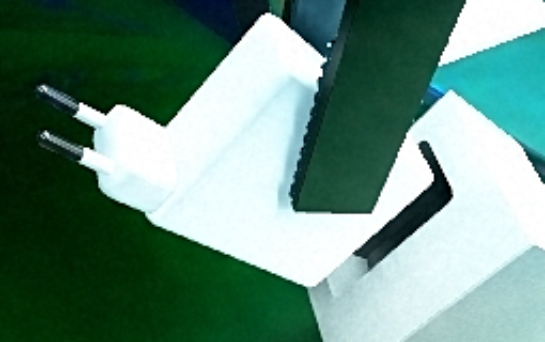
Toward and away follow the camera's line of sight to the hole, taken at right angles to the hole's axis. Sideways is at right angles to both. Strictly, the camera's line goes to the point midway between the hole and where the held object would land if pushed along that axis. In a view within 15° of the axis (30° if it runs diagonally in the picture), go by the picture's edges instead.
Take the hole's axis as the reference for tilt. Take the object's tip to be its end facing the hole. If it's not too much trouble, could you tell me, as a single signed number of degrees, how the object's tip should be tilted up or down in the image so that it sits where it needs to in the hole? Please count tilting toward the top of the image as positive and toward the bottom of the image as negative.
+6°
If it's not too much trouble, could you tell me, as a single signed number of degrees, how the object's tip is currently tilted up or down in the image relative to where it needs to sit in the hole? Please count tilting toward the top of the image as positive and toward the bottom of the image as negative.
-6°
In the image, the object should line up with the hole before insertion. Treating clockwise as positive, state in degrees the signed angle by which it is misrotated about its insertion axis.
-5°
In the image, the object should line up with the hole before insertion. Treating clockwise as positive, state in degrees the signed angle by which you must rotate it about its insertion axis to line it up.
+5°
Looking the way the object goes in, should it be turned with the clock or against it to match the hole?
With it
